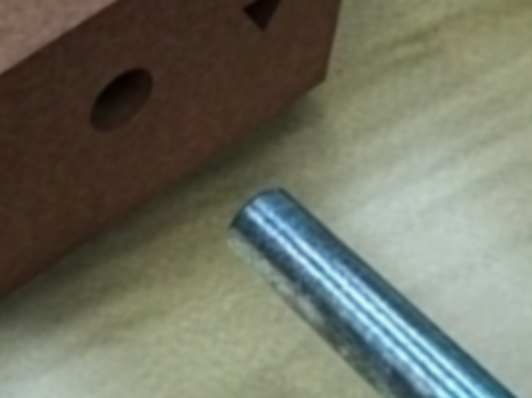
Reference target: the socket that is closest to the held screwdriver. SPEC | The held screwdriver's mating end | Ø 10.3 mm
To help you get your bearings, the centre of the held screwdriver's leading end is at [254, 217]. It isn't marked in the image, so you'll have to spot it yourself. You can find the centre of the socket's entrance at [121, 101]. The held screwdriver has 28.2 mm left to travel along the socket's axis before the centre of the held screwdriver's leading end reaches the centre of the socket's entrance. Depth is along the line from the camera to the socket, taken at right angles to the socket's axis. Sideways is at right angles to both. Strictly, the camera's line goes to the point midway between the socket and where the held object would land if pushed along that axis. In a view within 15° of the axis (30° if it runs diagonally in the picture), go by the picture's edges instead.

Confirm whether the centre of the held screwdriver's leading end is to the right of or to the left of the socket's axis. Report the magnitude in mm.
2.2 mm right
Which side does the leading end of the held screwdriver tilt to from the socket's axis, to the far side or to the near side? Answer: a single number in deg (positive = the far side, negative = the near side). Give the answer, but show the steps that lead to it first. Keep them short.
Leading end at [254, 217]
30 mm back along its center line: [426, 377]
If it were straight, that would be at [419, 388]
The difference has a component of 2.4 px to the near side
At about 1.08 px/mm, that's 2.4 / 1.08 = 2.2 mm
Its back end leans asin(2.2 / 30) = 4° that way, so its leading end points to the far side
Final answer: +4
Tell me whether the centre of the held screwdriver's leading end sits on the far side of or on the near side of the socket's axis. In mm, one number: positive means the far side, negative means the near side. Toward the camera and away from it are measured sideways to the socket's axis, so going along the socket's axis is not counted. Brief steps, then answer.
Leading end at [254, 217], socket at [121, 101]
Gap along the axis ≈ 28.2 mm
Pushed straight in, it lands at [126, 84]
Its miss has a component of 8.2 px to the near side
Scale that way ≈ 3.66 px/mm
Offset = 8.2 / 3.66 = 2.2 mm
Final answer: -2.2
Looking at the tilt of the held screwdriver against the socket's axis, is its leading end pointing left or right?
left
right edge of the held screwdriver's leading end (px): [283, 188]
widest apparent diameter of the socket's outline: 80 px
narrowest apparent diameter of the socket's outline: 41 px
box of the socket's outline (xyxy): [89, 68, 153, 132]
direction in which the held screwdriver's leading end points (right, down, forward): [-0.57, -0.68, 0.47]
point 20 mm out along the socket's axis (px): [208, 192]
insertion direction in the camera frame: [-0.57, -0.72, 0.39]
